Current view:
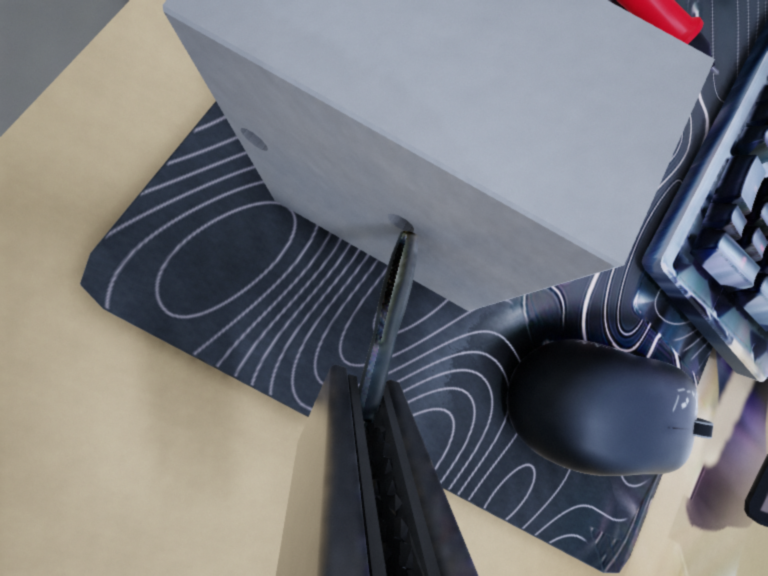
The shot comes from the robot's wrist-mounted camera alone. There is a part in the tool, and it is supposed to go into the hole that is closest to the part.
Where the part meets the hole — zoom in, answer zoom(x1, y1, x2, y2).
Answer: zoom(300, 200, 480, 380)
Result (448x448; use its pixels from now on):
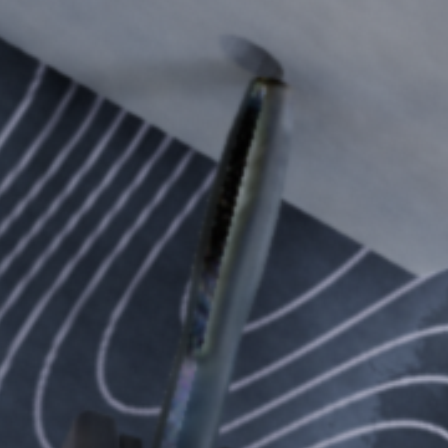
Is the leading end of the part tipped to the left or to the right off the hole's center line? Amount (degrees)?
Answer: 14 degrees left
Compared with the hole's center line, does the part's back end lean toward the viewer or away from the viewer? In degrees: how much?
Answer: 4 degrees toward
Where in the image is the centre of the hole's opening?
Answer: (250, 57)
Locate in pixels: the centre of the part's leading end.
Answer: (272, 87)
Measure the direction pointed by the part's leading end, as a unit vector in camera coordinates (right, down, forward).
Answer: [0.25, -0.94, 0.22]
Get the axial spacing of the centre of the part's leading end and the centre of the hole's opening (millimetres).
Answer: 2.0
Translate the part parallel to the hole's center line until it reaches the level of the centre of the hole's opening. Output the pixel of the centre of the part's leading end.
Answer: (281, 71)
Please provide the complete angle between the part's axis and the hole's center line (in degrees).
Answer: 15
